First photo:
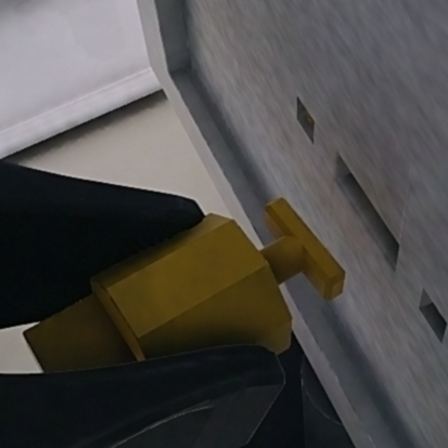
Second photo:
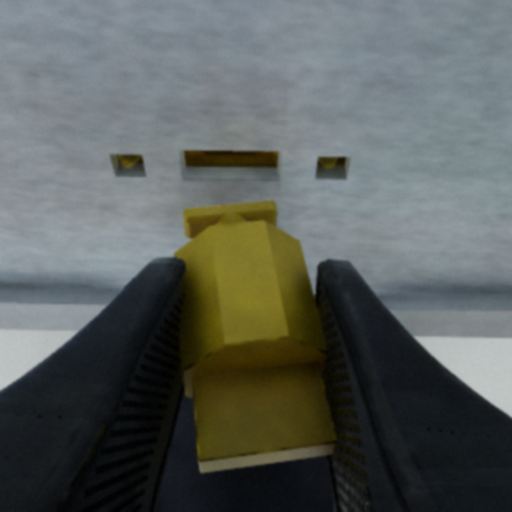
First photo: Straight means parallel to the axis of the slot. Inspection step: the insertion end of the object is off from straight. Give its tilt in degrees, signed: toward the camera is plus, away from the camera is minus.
-6°
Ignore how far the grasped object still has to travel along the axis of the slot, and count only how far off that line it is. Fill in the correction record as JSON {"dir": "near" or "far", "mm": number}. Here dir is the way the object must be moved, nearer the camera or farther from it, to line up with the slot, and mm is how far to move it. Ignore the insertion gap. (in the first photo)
{"dir": "near", "mm": 3.3}
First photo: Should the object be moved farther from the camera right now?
No
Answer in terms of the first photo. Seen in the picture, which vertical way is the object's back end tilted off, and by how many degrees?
Down, 7°
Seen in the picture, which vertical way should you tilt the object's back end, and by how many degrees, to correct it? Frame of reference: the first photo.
Up, 7°
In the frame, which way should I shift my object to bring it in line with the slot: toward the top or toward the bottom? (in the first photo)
top
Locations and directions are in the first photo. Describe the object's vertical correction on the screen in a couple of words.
Move it up
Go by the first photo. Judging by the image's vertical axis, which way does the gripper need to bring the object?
Up
